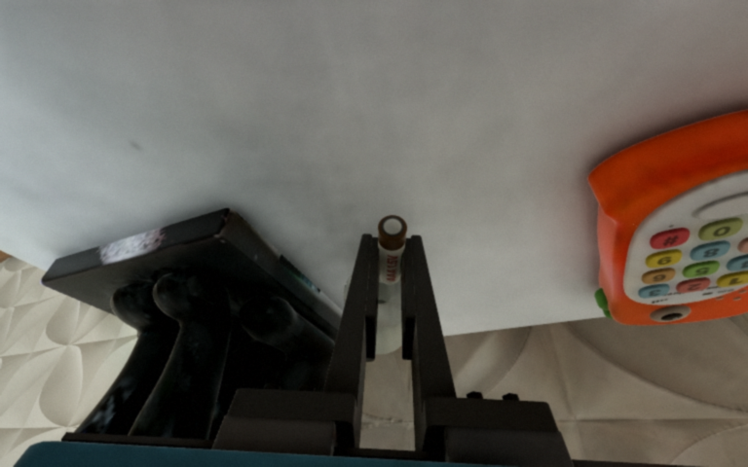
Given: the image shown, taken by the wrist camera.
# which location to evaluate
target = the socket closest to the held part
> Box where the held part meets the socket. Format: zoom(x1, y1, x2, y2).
zoom(330, 190, 460, 320)
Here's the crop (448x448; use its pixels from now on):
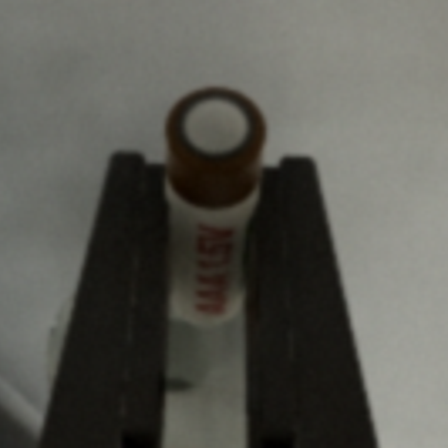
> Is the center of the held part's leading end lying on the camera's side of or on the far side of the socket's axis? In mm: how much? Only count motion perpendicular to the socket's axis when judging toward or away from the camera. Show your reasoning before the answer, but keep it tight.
Leading end at [206, 290], socket at [173, 354]
Gap along the axis ≈ 11.6 mm
Pushed straight in, it lands at [202, 333]
Its miss has a component of 23.2 px away from the camera
Scale that way ≈ 6.35 px/mm
Offset = 23.2 / 6.35 = 3.7 mm
=> 3.7 mm to the far side
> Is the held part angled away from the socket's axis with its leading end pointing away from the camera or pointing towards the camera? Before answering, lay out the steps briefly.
Leading end at [206, 290]
30 mm back along its center line: [212, 186]
If it were straight, that would be at [217, 151]
The difference has a component of 32.5 px towards the camera
At about 7.13 px/mm, that's 32.5 / 7.13 = 4.6 mm
Its back end leans asin(4.6 / 30) = 9° that way, so its leading end points away from the camera
=> away
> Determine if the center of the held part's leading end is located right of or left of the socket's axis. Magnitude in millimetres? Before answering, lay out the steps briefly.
Leading end at [206, 290], socket at [173, 354]
Gap along the axis ≈ 11.6 mm
Pushed straight in, it lands at [202, 333]
Its miss has a component of 28.4 px right
Scale that way ≈ 7.2 px/mm
Offset = 28.4 / 7.2 = 3.9 mm
=> 3.9 mm right
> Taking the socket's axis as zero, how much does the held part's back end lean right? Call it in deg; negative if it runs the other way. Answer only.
-1
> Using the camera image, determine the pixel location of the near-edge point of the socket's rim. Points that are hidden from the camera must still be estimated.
[170, 391]
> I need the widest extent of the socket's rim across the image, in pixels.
82
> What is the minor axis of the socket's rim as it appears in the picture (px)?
72
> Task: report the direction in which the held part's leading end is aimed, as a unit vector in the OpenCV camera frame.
[0.02, 0.49, 0.87]
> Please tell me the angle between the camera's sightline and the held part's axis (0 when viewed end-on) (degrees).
23
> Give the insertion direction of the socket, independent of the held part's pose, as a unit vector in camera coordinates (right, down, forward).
[-0.01, 0.62, 0.79]
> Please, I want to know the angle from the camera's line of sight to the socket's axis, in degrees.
28
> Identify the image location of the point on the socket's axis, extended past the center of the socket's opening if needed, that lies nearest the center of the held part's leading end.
[174, 312]
